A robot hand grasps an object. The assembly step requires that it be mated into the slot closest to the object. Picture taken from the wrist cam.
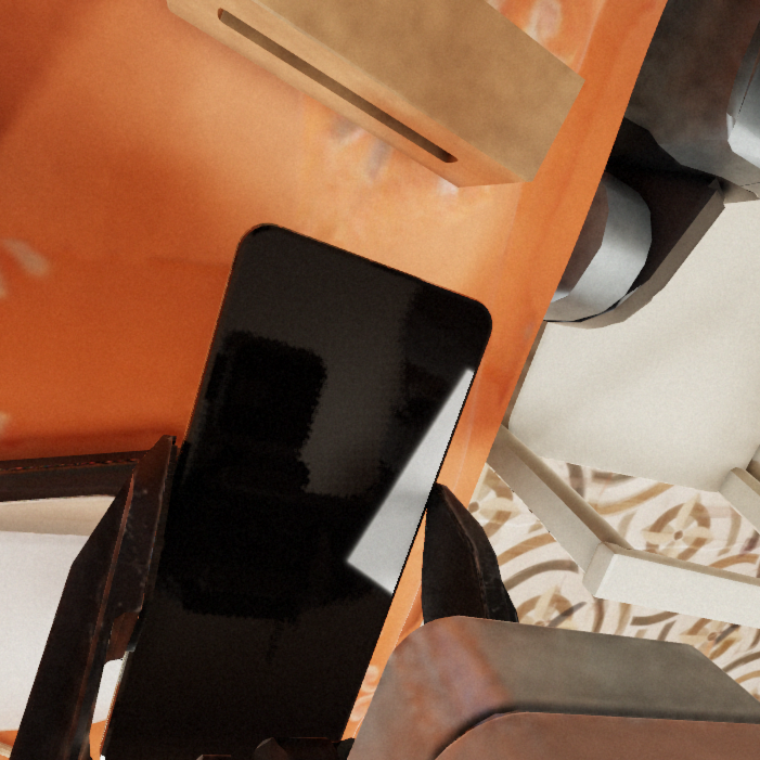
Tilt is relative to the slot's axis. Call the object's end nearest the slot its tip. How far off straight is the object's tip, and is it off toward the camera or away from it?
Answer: 4°, away from the camera
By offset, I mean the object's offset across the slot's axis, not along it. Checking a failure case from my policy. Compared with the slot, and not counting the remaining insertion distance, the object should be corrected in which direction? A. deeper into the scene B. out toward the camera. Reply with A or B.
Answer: A
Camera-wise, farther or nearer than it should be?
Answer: Nearer
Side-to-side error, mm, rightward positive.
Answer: 27.5 mm
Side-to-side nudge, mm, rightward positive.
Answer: -27.5 mm
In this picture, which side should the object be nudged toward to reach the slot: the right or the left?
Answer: It should be nudged toward the left.
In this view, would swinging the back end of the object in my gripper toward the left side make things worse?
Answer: No
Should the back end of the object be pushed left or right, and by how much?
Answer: Left, 7°
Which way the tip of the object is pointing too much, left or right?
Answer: It points too much to the left.
